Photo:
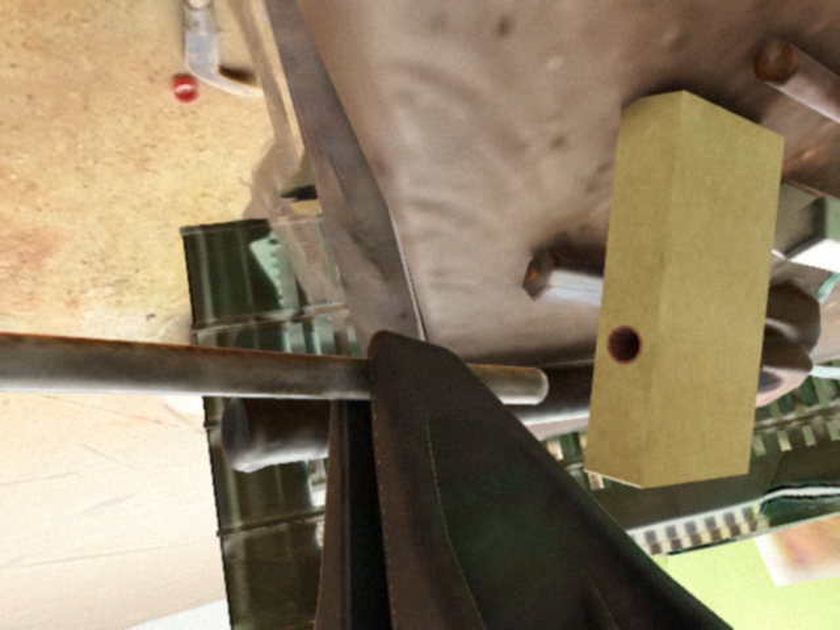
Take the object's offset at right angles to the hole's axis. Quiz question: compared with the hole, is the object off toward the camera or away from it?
Toward it
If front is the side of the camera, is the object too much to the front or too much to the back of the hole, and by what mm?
Too much to the front, 7.1 mm.
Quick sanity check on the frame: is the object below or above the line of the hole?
Below
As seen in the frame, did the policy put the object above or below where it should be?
Below
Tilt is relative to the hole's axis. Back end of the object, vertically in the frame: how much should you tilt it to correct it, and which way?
2°, down
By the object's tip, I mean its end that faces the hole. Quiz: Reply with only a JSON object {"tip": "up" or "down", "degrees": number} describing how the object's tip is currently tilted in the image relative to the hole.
{"tip": "down", "degrees": 2}
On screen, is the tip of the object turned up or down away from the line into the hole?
down
